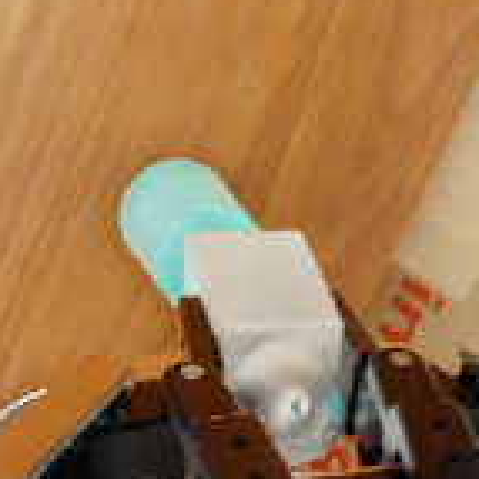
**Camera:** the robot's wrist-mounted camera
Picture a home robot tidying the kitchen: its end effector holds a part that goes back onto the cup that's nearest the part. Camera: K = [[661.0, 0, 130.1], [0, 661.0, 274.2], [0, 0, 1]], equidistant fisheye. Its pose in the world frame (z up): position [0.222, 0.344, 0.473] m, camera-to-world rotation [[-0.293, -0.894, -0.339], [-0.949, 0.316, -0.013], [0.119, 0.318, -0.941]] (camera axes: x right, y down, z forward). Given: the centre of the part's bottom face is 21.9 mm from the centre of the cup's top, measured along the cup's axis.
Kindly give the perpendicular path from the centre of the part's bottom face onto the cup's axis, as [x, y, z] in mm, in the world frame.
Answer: [1.6, 3.7, 0.0]
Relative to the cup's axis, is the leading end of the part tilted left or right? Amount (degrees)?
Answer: right, 7°
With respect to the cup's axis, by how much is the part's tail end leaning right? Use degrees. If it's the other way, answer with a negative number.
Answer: -7
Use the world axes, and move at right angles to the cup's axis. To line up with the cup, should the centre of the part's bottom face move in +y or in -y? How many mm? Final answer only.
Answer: +y, 4 mm
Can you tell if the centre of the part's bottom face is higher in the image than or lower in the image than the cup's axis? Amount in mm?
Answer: 0 mm
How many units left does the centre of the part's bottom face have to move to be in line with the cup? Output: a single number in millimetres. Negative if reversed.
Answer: 4
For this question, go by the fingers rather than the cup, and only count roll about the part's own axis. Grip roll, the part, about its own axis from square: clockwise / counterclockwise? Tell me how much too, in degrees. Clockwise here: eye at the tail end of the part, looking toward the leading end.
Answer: 0°
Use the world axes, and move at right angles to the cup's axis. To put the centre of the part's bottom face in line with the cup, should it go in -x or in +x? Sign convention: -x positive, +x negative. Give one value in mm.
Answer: -2
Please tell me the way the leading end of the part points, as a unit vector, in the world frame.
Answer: [0.01, -0.13, -0.99]
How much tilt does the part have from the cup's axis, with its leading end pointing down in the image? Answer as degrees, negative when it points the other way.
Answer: -3
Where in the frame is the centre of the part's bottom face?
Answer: [242, 286]
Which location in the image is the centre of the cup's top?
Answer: [212, 263]
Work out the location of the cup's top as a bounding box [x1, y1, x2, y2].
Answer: [156, 206, 266, 316]
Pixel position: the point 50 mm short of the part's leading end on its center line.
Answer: [273, 367]
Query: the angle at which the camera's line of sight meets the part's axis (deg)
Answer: 24°
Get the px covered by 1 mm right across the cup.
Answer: 2.9
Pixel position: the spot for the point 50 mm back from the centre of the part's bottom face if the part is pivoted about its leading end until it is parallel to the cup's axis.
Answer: [299, 357]
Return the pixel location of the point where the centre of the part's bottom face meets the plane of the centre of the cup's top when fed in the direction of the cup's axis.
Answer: [224, 264]
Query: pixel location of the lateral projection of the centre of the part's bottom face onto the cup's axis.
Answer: [229, 285]
